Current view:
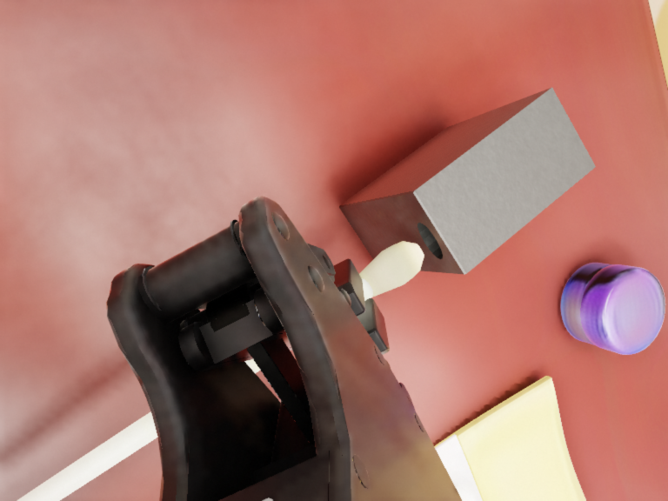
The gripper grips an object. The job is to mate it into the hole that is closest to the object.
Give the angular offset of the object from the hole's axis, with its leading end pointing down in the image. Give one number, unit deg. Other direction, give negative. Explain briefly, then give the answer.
Leading end at (420, 249)
50 mm back along its center line: (263, 352)
If it were straight, that would be at (272, 366)
The difference has a component of 17.1 px up in the image
At about 3.94 px/mm, that's 17.1 / 3.94 = 4.3 mm
Its tail end leans asin(4.3 / 50) = 5° that way, so its leading end points down in the image
=> +5
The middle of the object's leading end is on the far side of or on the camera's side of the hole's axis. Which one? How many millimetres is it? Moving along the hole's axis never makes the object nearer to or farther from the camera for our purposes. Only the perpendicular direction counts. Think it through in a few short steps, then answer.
Leading end at (420, 249), hole at (430, 241)
Gap along the axis ≈ 3.8 mm
Pushed straight in, it lands at (430, 241)
Its miss has a component of 0.2 px away from the camera
Scale that way ≈ 1.45 px/mm
Offset = 0.2 / 1.45 = 0.1 mm
=> 0.1 mm to the far side
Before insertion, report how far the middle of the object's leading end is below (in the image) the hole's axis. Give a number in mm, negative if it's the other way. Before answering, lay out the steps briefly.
Leading end at (420, 249), hole at (430, 241)
Gap along the axis ≈ 3.8 mm
Pushed straight in, it lands at (430, 241)
Its miss has a component of 0.9 px down in the image
Scale that way ≈ 3.7 px/mm
Offset = 0.9 / 3.7 = 0.2 mm
=> +0.2
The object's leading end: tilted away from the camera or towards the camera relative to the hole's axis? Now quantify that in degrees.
9° towards
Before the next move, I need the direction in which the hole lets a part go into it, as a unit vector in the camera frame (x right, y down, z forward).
[0.77, -0.58, 0.26]
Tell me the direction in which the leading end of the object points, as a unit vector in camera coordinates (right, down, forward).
[0.84, -0.54, 0.10]
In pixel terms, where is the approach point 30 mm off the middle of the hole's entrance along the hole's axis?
(345, 308)
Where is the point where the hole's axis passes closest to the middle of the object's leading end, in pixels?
(419, 249)
